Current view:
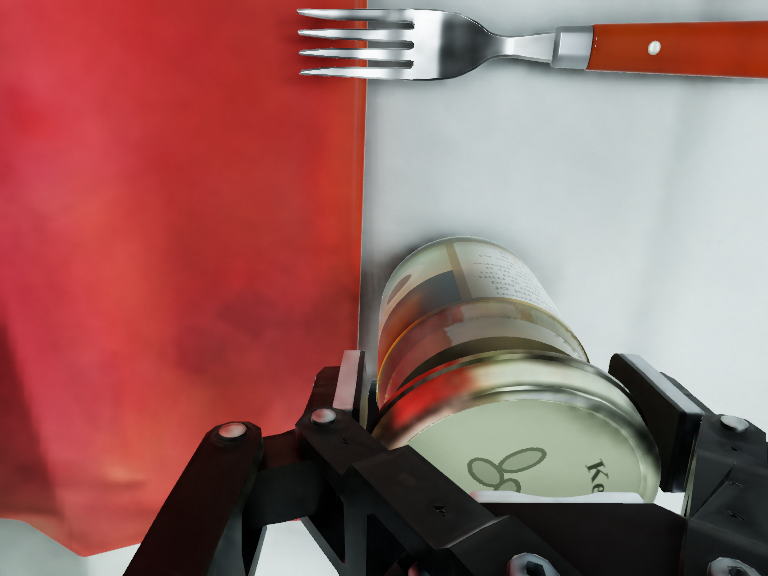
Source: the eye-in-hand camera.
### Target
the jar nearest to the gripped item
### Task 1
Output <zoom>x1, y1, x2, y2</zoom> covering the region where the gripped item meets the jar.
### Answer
<zoom>340, 166, 750, 576</zoom>
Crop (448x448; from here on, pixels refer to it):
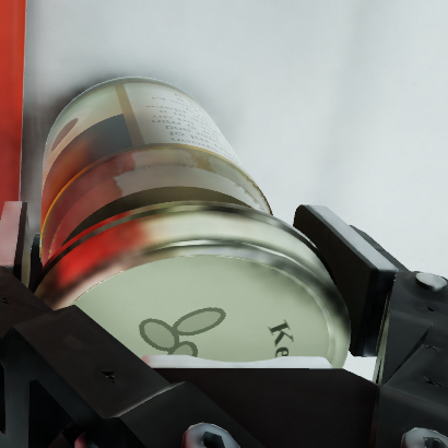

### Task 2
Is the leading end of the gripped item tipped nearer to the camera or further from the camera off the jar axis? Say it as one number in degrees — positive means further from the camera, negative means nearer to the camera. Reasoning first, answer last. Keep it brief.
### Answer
Leading end at (176, 325)
10 mm back along its center line: (184, 359)
If it were straight, that would be at (184, 356)
The difference has a component of 3.7 px further from the camera
At about 3.36 px/mm, that's 3.7 / 3.36 = 1.1 mm
Its rear end leans asin(1.1 / 10) = 6° that way, so its leading end points nearer to the camera
So: -6

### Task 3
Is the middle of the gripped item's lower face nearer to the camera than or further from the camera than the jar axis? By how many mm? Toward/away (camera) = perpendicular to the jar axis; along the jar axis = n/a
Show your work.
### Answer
Leading end at (176, 325), jar at (168, 292)
Gap along the axis ≈ 19.5 mm
Pushed straight on, it lands at (162, 275)
Its miss has a component of 18.6 px nearer to the camera
Scale that way ≈ 2.94 px/mm
Offset = 18.6 / 2.94 = 6.3 mm
So: nearer, 6.3 mm

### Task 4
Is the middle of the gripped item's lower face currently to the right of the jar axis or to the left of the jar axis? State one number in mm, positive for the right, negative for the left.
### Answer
-0.4
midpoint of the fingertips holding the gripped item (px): (154, 222)
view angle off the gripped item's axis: 49 degrees
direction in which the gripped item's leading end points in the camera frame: [0.00, -0.49, 0.87]
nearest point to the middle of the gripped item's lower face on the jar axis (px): (183, 344)
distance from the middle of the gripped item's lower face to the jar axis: 6.3 mm
